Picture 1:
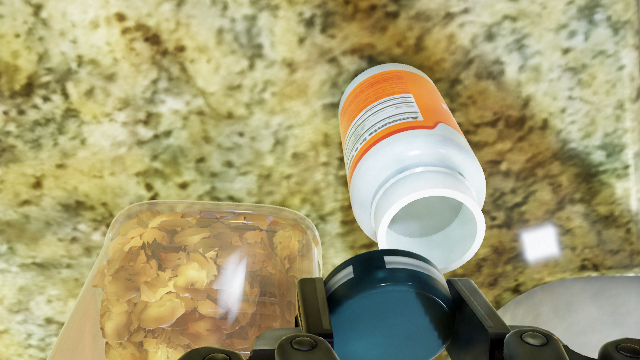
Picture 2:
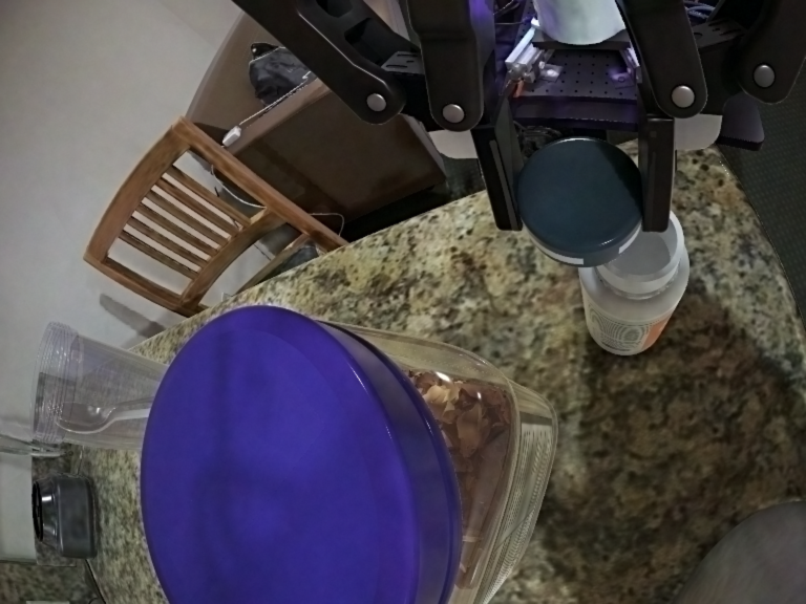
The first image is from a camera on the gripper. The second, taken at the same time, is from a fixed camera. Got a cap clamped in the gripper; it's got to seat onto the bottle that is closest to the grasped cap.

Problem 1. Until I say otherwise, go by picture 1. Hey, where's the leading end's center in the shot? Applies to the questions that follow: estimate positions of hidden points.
(382, 296)

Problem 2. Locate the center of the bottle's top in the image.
(431, 234)

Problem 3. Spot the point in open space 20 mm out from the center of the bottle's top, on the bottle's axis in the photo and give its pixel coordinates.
(444, 273)

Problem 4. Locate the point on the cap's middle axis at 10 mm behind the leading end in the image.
(387, 322)

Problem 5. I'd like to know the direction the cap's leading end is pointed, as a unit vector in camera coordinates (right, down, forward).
[-0.06, -0.56, 0.83]

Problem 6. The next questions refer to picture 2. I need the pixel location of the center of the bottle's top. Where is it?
(637, 235)

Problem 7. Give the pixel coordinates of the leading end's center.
(582, 209)

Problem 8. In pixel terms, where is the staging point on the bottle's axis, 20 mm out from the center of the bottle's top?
(640, 206)

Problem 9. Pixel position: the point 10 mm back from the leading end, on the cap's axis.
(580, 193)

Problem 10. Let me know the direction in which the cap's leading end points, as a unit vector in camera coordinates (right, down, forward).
[0.47, 0.25, 0.85]

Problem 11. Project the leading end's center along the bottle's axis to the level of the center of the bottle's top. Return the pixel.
(587, 245)

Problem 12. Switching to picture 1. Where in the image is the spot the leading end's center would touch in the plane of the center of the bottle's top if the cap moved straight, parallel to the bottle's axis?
(372, 245)

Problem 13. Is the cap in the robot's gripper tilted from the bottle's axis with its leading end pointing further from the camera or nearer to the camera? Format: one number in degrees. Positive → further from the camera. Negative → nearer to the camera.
-4

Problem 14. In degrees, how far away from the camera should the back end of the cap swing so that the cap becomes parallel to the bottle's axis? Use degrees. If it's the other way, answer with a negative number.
-4

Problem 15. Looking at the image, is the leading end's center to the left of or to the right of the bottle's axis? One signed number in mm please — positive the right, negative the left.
-20

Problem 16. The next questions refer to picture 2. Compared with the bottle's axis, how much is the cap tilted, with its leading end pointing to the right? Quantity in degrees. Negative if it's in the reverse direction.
-2

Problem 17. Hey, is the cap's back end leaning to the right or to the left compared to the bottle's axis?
right
